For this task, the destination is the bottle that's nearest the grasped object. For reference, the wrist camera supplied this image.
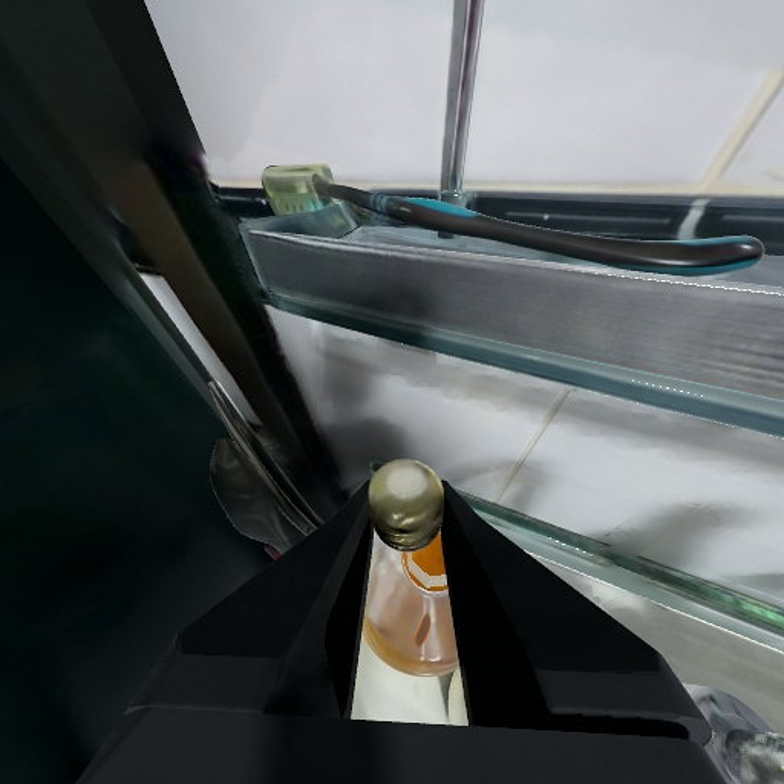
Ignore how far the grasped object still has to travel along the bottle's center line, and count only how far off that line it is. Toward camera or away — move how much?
8.2 mm toward the camera.

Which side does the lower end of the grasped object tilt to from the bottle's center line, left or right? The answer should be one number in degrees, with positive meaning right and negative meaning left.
1

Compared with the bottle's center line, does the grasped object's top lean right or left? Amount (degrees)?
1° left
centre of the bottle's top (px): (435, 545)
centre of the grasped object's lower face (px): (406, 512)
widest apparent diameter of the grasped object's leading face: 73 px
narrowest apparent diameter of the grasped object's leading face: 70 px
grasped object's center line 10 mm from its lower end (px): (406, 502)
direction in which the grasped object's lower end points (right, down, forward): [0.04, 0.71, 0.70]
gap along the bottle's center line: 5.2 mm
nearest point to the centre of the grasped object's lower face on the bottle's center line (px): (436, 541)
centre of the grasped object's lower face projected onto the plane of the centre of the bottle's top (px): (406, 516)
